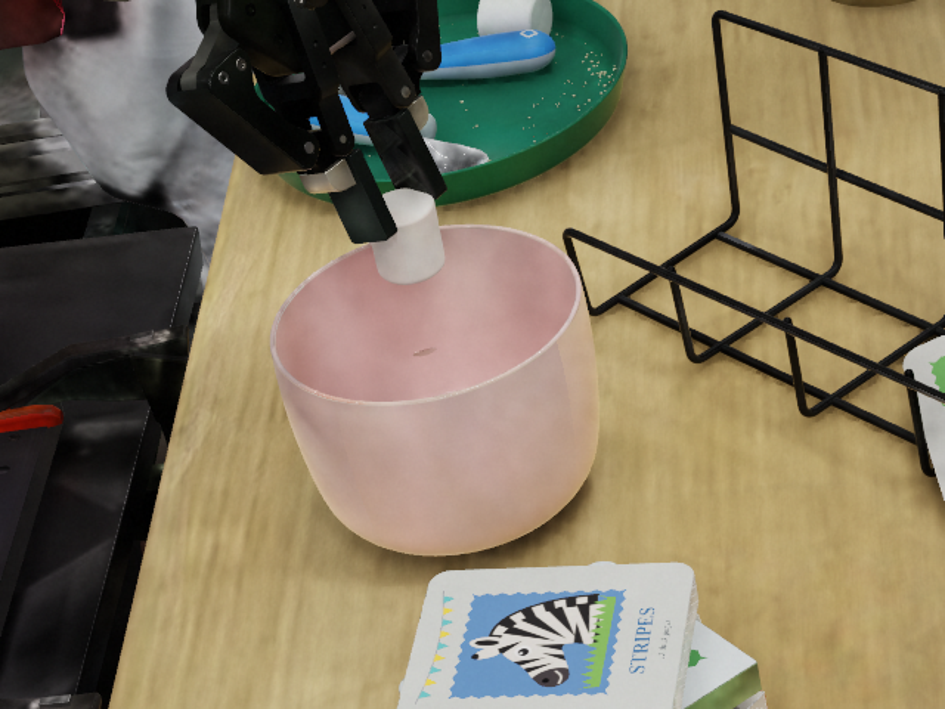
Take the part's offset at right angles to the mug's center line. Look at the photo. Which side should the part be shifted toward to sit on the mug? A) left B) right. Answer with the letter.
B
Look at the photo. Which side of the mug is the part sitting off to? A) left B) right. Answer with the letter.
A
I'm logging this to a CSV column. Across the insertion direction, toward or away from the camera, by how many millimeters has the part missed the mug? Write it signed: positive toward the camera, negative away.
-15
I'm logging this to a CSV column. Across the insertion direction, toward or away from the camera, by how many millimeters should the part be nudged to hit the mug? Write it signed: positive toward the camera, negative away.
15
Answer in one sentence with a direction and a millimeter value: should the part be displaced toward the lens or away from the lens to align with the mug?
It should be displaced 15 mm toward the lens.
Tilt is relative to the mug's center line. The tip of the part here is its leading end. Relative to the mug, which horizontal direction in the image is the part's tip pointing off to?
Left
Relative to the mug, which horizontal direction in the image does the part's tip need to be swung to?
Right
